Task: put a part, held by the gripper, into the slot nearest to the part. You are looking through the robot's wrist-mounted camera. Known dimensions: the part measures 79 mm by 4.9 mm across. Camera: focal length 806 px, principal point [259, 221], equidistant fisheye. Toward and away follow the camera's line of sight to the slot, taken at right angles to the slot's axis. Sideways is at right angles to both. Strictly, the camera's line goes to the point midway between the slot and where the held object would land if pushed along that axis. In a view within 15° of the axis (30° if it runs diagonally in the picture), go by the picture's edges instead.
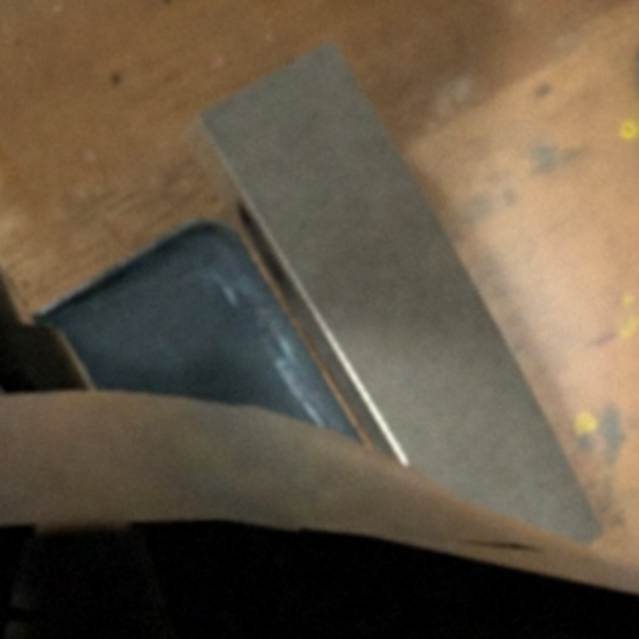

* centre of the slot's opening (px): [336, 371]
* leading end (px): [314, 363]
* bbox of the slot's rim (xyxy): [237, 205, 437, 528]
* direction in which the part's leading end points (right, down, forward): [0.83, -0.51, 0.25]
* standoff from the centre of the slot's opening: 3.6 mm
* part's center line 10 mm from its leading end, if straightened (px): [275, 389]
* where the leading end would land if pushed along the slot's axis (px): [328, 354]

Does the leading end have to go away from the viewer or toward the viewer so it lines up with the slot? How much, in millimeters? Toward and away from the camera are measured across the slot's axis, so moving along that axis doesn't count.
2.8 mm away

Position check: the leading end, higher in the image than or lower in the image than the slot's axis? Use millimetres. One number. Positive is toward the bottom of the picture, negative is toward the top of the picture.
-4.1
